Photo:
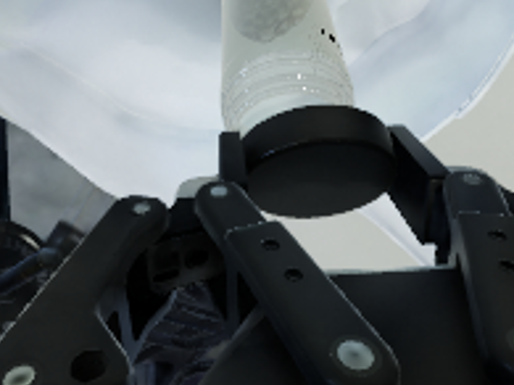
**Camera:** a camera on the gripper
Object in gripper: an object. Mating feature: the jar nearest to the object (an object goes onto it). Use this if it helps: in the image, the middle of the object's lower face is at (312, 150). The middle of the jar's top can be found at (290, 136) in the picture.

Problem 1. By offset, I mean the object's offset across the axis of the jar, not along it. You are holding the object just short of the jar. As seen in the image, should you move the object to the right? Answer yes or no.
No
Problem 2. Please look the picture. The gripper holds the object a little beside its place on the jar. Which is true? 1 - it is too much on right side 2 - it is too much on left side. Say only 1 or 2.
1
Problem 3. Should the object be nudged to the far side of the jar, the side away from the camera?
No
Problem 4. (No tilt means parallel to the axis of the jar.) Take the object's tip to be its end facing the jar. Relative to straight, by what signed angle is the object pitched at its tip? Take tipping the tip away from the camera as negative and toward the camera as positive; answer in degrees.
+10°
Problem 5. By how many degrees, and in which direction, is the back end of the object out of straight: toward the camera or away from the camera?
10°, away from the camera
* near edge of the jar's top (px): (282, 88)
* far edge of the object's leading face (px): (316, 186)
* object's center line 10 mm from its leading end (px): (316, 176)
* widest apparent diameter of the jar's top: 129 px
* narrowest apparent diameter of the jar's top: 90 px
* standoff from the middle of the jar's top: 5.5 mm
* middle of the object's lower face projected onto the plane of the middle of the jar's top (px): (310, 138)
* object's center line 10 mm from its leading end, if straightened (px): (316, 173)
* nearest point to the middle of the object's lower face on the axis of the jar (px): (292, 148)
